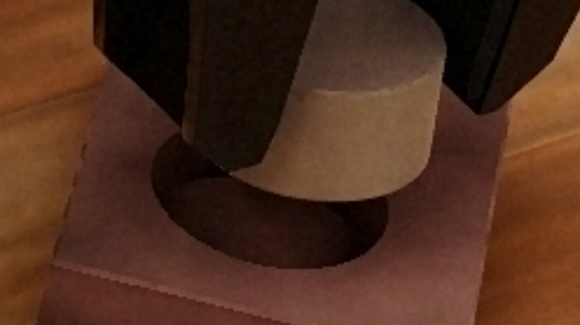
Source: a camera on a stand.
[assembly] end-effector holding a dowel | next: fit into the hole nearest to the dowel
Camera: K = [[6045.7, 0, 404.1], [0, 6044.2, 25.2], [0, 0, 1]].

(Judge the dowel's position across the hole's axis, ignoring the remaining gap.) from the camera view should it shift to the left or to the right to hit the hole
to the left
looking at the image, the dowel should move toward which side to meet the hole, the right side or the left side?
the left side
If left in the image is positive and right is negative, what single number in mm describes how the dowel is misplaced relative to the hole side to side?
-3.0 mm
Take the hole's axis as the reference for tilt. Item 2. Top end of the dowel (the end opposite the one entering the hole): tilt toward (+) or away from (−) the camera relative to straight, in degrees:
-5°
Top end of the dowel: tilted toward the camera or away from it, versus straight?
Away
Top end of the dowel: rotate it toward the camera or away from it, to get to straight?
Toward
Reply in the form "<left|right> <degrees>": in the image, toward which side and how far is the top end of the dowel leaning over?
left 5
